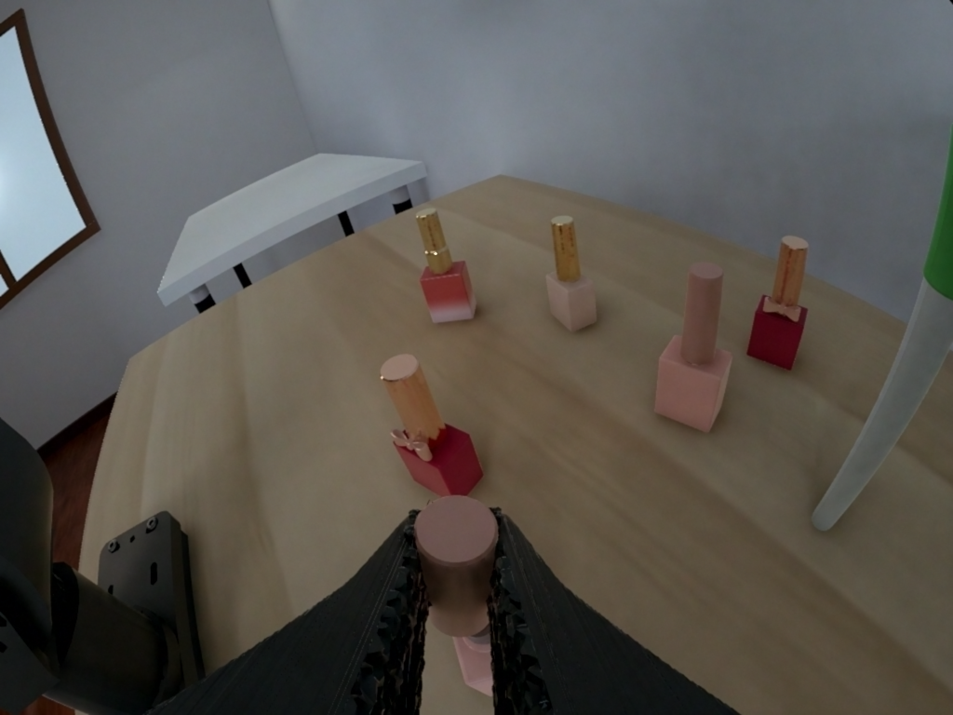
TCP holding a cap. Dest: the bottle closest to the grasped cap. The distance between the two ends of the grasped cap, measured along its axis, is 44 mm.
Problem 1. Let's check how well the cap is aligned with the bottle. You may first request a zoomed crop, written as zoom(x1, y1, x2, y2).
zoom(340, 510, 510, 680)
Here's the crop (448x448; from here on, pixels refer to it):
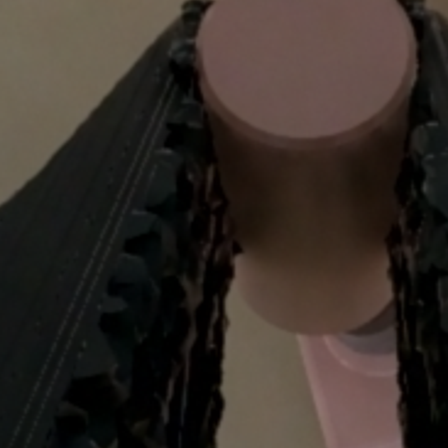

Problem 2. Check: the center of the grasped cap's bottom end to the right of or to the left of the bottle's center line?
left

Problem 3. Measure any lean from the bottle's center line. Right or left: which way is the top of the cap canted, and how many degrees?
Right, 13 degrees

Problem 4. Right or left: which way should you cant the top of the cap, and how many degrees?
Left, 13 degrees

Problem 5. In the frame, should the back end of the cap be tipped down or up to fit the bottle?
down

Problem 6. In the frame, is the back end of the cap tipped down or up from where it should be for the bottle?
up

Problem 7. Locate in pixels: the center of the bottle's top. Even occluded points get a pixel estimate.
(363, 294)

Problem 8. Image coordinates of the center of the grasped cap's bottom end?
(316, 257)

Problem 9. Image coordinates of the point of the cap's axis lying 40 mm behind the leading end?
(306, 73)

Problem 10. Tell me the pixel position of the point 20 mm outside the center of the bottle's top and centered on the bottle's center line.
(318, 240)

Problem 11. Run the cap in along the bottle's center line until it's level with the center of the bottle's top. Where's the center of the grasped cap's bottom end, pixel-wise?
(346, 291)

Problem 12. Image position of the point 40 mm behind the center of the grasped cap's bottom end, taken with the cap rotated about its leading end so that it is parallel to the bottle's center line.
(180, 89)

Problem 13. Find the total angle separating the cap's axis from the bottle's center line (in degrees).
13°
